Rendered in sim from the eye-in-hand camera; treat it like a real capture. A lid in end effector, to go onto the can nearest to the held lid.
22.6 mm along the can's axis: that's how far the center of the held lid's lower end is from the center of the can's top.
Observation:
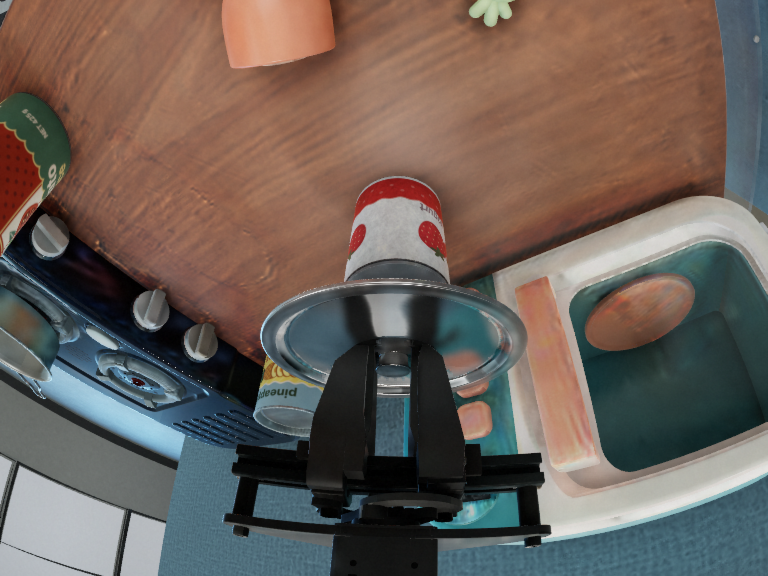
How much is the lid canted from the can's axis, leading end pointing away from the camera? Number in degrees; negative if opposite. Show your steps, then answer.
Leading end at (393, 348)
10 mm back along its center line: (393, 372)
If it were straight, that would be at (393, 371)
The difference has a component of 1.4 px away from the camera
At about 1.27 px/mm, that's 1.4 / 1.27 = 1.1 mm
Its tail end leans asin(1.1 / 10) = 6° that way, so its leading end points towards the camera
Answer: -6
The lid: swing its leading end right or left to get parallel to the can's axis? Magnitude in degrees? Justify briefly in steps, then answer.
Leading end at (393, 348)
10 mm back along its center line: (393, 372)
If it were straight, that would be at (393, 371)
The difference has a component of 0.2 px right
At about 2.74 px/mm, that's 0.2 / 2.74 = 0.1 mm
Its tail end leans asin(0.1 / 10) = 1° that way, so its leading end points left
Answer: Right, 1°
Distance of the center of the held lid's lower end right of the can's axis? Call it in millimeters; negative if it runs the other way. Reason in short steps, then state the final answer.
Leading end at (393, 348), can at (396, 301)
Gap along the axis ≈ 22.6 mm
Pushed straight on, it lands at (395, 301)
Its miss has a component of 1.6 px left
Scale that way ≈ 2.43 px/mm
Offset = 1.6 / 2.43 = 0.7 mm
Answer: -0.7
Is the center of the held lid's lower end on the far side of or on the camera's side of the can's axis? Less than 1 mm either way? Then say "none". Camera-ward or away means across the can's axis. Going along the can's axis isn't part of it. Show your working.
Leading end at (393, 348), can at (396, 301)
Gap along the axis ≈ 22.6 mm
Pushed straight on, it lands at (395, 301)
Its miss has a component of 0.1 px towards the camera
Scale that way ≈ 1.5 px/mm
Offset = 0.1 / 1.5 = 0.1 mm
Answer: none
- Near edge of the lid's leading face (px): (395, 285)
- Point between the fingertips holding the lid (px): (393, 363)
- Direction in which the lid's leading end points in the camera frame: [0.03, -0.83, 0.56]
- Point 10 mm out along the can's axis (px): (396, 321)
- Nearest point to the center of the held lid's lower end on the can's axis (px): (395, 348)
